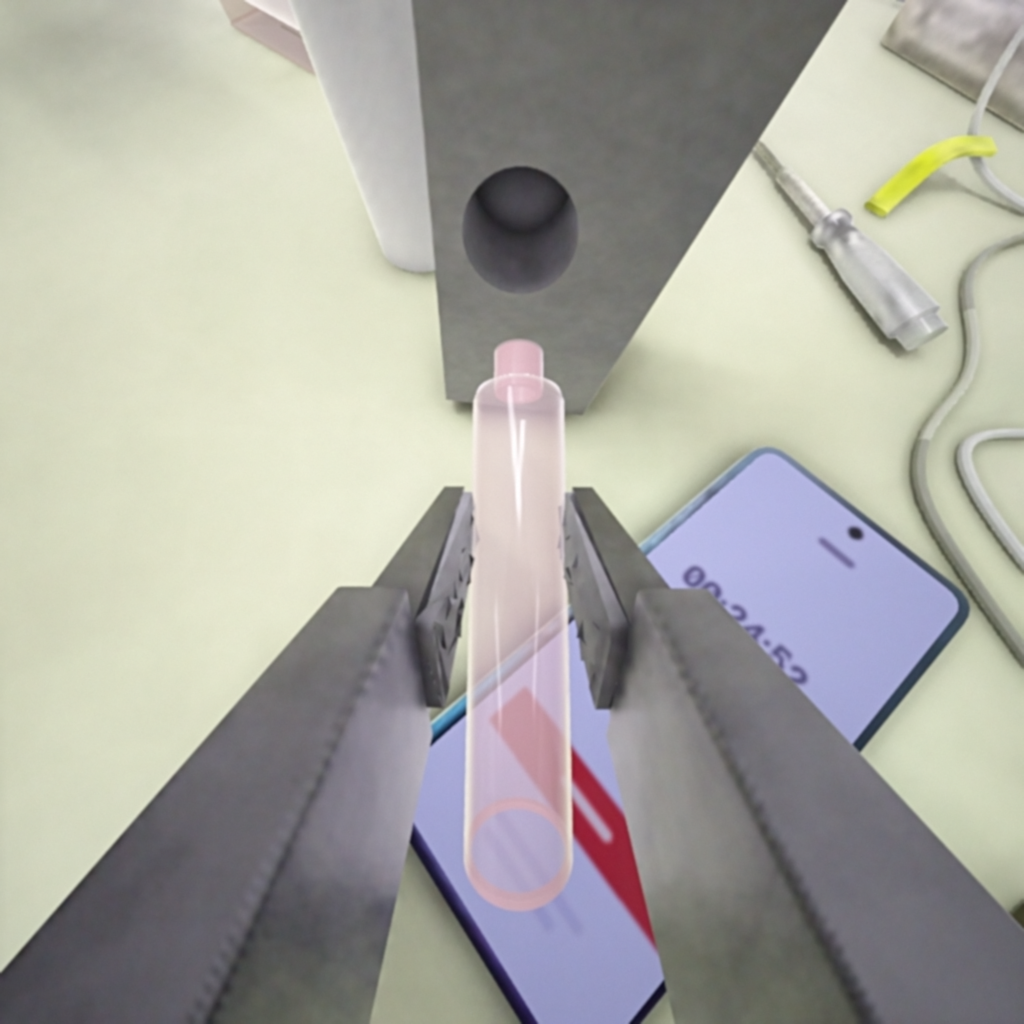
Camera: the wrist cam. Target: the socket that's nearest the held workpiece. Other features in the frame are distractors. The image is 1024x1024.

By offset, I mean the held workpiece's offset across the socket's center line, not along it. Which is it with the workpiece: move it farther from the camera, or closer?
Move it closer to the camera, 12 mm.
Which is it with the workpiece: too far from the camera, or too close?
Too far from the camera, 12 mm.
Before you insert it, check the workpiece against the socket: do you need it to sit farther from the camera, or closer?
Closer
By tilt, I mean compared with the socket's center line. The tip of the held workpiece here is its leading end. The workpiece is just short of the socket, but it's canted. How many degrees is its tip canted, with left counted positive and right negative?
+2.0°
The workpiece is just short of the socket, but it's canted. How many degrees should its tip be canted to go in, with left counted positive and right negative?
-2.0°
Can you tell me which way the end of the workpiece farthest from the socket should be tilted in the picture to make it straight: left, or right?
Left
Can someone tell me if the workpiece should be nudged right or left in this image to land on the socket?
It should be nudged left.
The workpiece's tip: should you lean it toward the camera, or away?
away
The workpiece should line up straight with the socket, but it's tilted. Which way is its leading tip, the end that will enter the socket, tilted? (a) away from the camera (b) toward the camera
b
